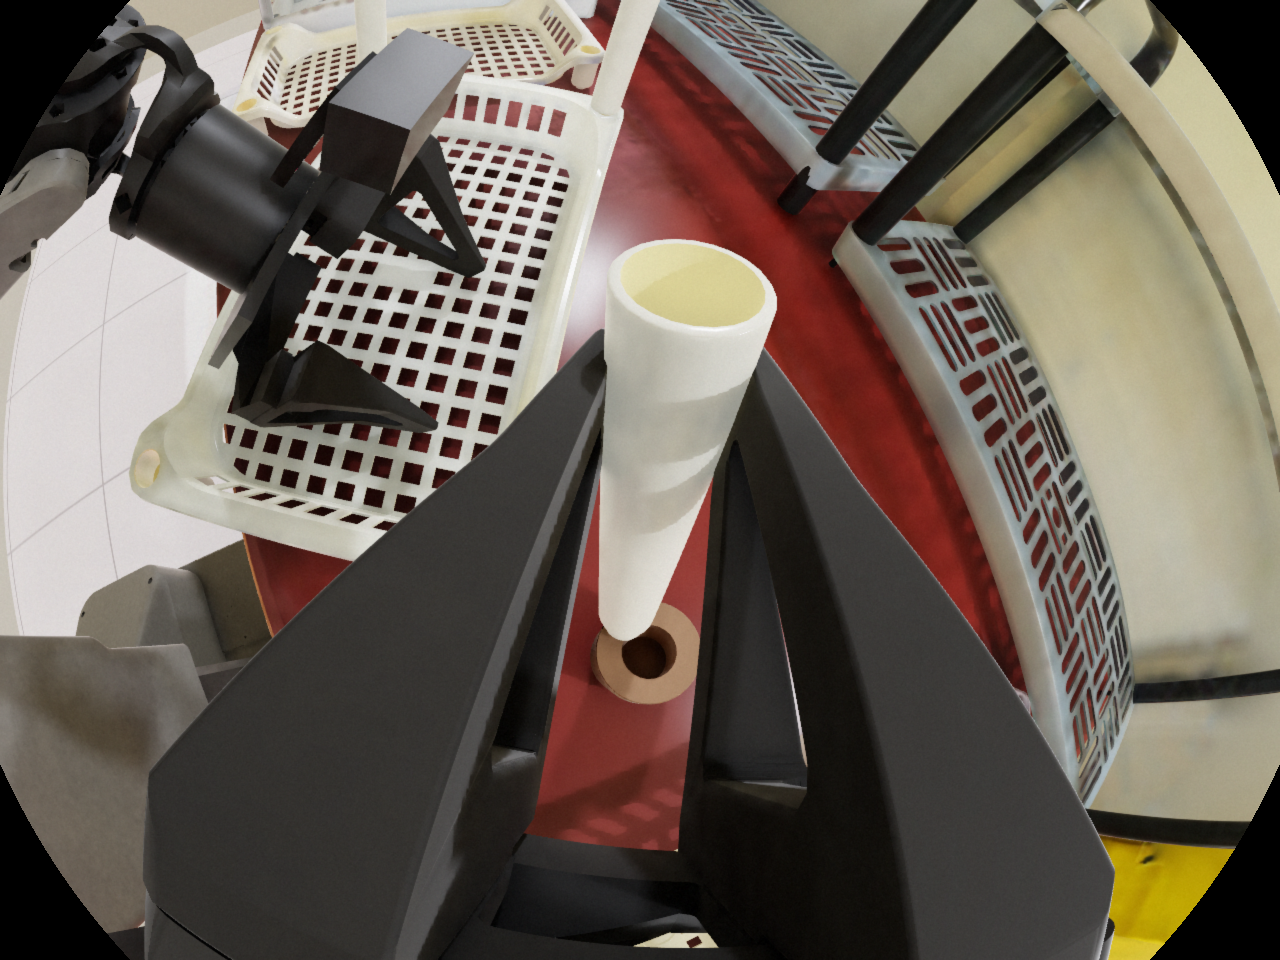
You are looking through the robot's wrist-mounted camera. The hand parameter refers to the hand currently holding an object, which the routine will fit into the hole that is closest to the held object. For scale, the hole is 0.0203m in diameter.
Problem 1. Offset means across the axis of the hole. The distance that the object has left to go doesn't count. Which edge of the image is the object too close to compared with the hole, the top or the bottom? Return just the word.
top

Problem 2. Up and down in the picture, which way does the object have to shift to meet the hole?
Down

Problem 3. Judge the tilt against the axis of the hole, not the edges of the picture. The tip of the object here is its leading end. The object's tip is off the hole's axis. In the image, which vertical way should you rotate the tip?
Up

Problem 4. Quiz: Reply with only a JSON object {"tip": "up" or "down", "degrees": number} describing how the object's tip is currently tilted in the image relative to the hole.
{"tip": "down", "degrees": 5.8}

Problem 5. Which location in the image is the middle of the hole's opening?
x=649, y=651

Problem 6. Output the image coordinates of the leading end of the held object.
x=624, y=621

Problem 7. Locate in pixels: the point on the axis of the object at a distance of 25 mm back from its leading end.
x=628, y=601

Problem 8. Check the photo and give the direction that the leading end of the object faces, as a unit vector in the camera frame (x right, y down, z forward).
[-0.08, 0.53, 0.85]

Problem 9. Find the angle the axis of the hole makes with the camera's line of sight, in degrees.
7.5

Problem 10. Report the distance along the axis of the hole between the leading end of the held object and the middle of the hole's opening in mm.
Can't tell exactly when looking along the axis: roughly 0 to 11 mm. A side view would help.

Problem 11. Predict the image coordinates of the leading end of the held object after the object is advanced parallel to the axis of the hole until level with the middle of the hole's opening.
x=624, y=622

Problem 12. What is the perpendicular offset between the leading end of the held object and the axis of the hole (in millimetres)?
14.5
